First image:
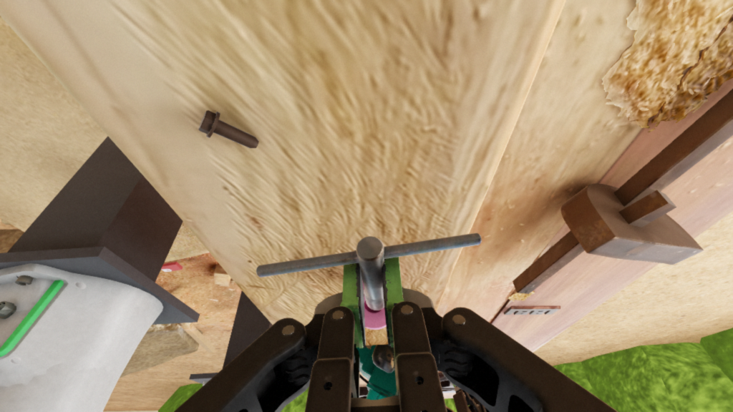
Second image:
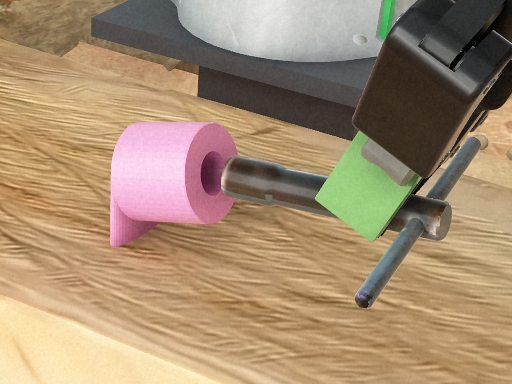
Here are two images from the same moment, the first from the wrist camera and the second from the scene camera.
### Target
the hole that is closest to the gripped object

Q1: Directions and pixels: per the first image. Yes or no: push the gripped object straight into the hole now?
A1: No. Swing the gripped object's tail end 10.5° down in the image, pivoting on its leading end. Shift the gripped object 1.8 mm left. Then push it straight in.
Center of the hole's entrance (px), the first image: [374, 301]
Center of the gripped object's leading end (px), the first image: [376, 299]
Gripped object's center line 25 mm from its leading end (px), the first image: [374, 286]
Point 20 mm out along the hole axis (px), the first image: [373, 297]
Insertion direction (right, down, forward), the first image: [0.04, 0.41, 0.91]
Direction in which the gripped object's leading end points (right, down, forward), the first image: [0.07, 0.57, 0.82]
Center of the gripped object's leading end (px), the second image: [230, 175]
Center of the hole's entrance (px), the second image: [213, 173]
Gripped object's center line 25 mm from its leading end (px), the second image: [296, 189]
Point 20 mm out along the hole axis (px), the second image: [263, 174]
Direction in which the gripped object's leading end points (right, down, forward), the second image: [-0.88, -0.19, 0.43]
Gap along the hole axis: 8.3 mm
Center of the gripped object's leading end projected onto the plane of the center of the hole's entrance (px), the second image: [210, 175]
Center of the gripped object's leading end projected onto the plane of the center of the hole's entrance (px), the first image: [376, 301]

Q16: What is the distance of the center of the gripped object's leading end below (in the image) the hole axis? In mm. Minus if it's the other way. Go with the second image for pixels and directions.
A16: +0.6
